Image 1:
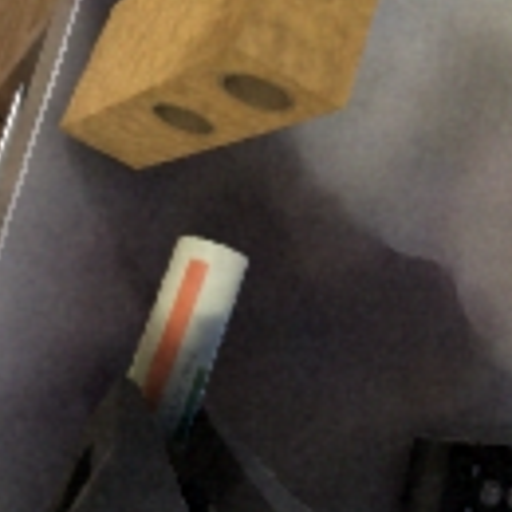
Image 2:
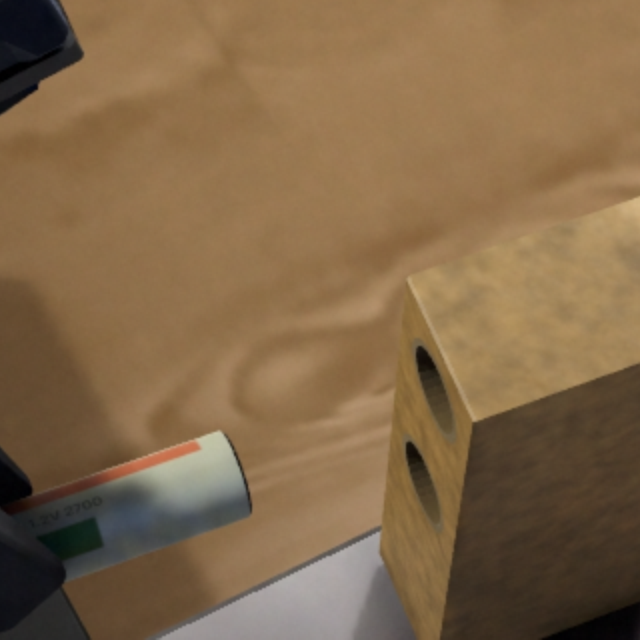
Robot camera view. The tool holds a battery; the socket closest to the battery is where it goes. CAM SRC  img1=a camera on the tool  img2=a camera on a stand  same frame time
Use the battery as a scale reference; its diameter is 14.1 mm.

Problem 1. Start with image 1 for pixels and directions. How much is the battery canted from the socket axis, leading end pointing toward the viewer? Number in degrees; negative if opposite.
-0.9
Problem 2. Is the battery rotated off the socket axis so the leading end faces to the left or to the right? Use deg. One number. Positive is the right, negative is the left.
-0.6
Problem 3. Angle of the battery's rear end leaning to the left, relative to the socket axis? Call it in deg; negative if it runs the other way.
-0.6
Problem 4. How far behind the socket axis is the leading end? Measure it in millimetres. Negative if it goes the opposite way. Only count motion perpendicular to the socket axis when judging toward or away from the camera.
0
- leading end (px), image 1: (214, 247)
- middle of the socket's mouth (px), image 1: (256, 92)
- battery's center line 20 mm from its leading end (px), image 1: (180, 341)
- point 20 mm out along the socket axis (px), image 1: (224, 178)
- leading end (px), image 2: (238, 472)
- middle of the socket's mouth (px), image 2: (434, 390)
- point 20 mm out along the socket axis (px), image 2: (317, 432)
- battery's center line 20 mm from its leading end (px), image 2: (116, 515)
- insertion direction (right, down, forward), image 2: [0.92, -0.31, 0.25]
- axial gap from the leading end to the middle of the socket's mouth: 34 mm
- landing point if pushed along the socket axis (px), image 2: (440, 400)
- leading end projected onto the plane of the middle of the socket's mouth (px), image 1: (268, 97)
